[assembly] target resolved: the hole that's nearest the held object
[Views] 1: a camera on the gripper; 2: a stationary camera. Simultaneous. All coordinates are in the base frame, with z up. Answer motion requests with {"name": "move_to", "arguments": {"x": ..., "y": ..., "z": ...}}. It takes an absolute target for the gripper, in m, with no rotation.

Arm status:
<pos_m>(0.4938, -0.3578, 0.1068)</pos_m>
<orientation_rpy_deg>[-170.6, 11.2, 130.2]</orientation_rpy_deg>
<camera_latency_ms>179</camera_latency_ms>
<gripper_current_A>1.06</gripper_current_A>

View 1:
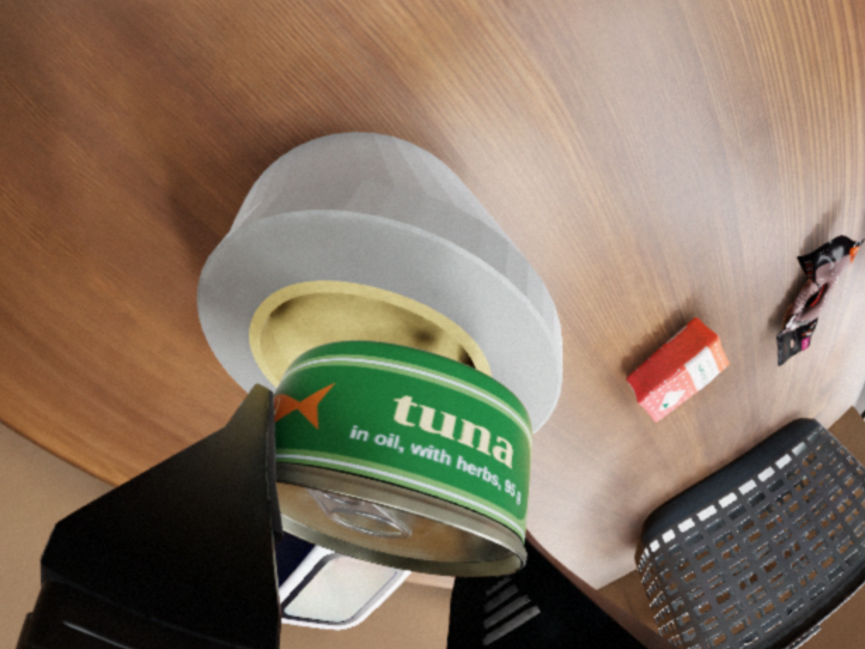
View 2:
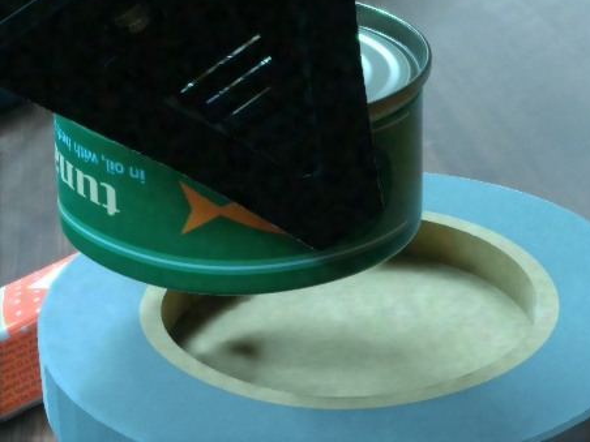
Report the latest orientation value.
[-170.6, 11.2, 130.2]

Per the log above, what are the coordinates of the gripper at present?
(0.4938, -0.3578, 0.1068)
